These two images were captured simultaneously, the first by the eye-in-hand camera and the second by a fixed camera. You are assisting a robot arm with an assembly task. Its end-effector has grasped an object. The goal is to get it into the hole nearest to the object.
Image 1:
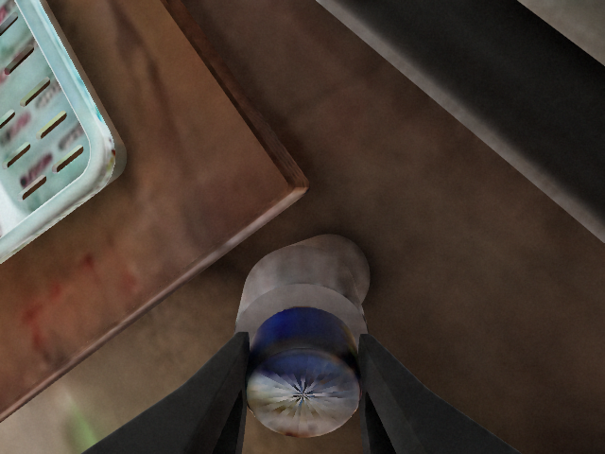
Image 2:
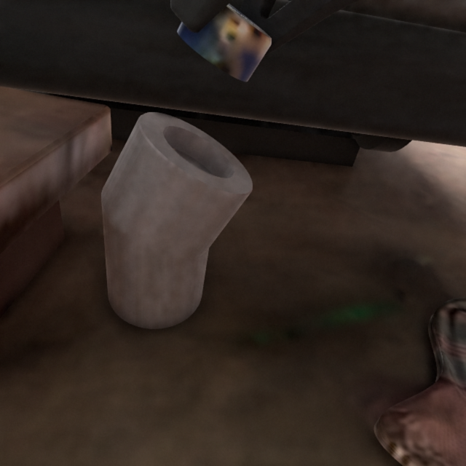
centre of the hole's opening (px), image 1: (301, 343)
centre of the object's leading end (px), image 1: (303, 353)
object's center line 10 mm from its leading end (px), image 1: (303, 377)
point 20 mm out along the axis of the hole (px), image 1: (302, 381)
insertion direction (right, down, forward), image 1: [-0.02, -0.34, 0.94]
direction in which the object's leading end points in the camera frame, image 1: [0.00, -0.36, 0.93]
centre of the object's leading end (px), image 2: (213, 56)
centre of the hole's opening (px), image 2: (200, 151)
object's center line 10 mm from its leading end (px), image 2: (228, 29)
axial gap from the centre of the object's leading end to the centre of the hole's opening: 29.3 mm
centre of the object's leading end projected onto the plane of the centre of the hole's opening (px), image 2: (175, 124)
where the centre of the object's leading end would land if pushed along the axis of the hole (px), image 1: (301, 300)
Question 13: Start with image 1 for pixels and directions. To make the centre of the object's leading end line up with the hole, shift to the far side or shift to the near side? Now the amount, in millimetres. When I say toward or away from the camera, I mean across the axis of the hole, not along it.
17.6 mm to the far side
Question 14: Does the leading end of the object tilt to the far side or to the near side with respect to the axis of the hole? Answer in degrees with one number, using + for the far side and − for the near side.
-1
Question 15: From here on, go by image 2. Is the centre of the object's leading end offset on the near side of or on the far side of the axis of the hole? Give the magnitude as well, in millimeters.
11.5 mm to the far side
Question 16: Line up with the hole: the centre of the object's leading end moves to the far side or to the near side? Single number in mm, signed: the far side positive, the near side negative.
-11.5
